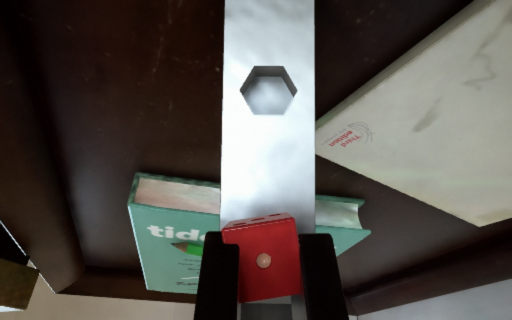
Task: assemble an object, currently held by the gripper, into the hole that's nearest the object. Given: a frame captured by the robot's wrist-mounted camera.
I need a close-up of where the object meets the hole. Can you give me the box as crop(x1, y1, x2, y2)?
crop(150, 110, 360, 320)
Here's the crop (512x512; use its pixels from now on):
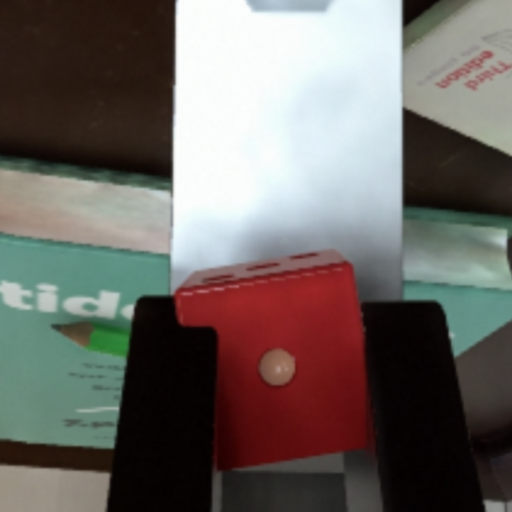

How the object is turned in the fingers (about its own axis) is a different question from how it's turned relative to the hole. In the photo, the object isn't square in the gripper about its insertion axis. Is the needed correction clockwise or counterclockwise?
Clockwise

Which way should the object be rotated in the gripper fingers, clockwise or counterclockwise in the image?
Clockwise

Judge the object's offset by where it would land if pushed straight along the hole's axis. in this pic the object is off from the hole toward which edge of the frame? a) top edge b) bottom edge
a

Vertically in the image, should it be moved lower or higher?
Lower

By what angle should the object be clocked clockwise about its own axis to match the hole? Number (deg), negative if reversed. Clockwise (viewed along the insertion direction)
10

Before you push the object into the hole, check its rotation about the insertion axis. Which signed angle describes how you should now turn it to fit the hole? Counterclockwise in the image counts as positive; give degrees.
-10°

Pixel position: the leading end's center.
(276, 334)

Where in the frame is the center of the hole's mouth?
(284, 394)

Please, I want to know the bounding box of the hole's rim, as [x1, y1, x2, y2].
[208, 317, 359, 473]

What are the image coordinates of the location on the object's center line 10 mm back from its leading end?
(276, 355)

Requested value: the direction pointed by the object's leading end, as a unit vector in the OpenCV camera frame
[0.01, 0.08, 1.00]

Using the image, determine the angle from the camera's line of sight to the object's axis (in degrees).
10

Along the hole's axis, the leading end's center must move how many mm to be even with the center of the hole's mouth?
Hard to tell when looking along the axis: about 5 to 16 mm. A look from the side would settle it.

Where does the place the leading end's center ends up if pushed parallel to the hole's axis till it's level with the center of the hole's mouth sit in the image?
(275, 321)

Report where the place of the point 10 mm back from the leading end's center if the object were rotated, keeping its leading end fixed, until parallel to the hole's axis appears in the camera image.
(276, 354)
